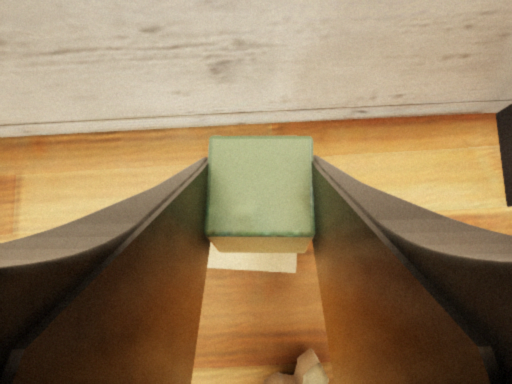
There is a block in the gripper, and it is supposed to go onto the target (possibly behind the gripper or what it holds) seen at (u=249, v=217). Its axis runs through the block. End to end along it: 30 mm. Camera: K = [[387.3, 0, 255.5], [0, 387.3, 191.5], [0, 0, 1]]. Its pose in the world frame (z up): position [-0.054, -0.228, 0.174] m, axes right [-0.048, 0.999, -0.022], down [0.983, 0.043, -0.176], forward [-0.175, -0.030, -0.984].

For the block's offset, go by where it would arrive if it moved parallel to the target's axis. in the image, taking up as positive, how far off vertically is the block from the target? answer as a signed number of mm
-1.3 mm

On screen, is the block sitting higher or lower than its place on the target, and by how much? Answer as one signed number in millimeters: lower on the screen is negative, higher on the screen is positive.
-1.3 mm

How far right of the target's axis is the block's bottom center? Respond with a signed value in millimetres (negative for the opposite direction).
5.8

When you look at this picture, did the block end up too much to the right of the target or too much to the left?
right

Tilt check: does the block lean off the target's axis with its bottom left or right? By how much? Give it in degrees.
right, 1°

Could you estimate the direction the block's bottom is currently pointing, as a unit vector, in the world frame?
[0.12, 0.01, -0.99]

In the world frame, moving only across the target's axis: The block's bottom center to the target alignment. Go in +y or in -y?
-y

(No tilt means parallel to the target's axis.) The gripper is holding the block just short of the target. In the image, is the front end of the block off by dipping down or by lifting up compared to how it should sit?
down

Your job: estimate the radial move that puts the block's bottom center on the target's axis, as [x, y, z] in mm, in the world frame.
[-1.1, -5.8, 0.0]
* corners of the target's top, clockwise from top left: [202, 164], [300, 168], [297, 272], [195, 267]

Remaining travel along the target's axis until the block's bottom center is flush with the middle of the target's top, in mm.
Can't tell exactly from nearly end-on: roughly 21 to 38 mm. A side view would help.
